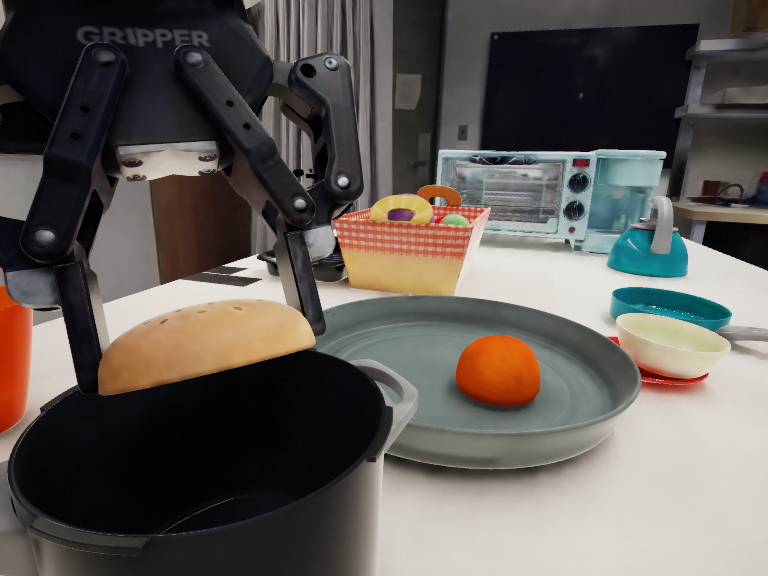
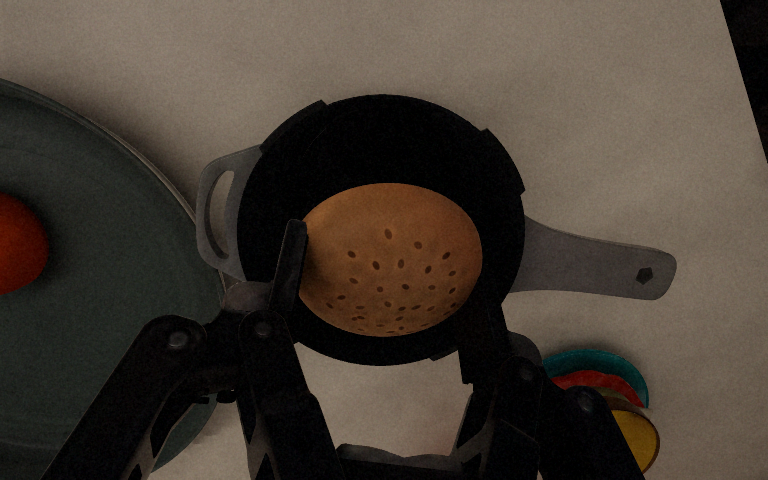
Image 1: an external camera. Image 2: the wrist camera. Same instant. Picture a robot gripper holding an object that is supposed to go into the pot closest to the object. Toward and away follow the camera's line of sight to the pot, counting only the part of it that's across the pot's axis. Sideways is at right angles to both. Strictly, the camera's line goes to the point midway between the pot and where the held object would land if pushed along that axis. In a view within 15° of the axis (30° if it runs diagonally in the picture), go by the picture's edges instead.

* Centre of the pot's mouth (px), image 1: (220, 408)
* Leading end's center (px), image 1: (217, 369)
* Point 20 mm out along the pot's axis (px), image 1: (217, 354)
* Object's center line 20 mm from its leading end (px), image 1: (205, 310)
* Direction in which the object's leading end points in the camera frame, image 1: [0.22, 0.97, -0.07]
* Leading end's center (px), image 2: (385, 256)
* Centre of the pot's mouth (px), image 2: (382, 245)
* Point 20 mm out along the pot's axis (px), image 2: (384, 264)
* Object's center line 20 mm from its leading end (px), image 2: (384, 300)
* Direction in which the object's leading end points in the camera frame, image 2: [0.01, -0.68, 0.73]
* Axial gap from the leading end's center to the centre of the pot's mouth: 15.1 mm
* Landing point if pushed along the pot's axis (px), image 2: (384, 242)
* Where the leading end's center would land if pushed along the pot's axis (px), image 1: (220, 410)

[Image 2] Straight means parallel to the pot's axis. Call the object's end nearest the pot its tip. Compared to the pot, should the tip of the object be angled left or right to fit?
Left.

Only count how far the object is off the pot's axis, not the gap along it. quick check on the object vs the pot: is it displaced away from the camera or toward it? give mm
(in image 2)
toward the camera, 0.9 mm

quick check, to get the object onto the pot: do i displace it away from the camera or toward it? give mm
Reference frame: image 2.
away from the camera, 0.9 mm

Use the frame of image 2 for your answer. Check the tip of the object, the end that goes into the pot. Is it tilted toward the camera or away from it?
Toward the camera

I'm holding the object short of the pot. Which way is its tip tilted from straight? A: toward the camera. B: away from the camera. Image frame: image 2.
A

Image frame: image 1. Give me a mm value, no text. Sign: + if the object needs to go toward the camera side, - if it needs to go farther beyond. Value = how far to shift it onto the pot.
-1.1

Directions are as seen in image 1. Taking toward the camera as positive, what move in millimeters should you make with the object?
-1.1 mm
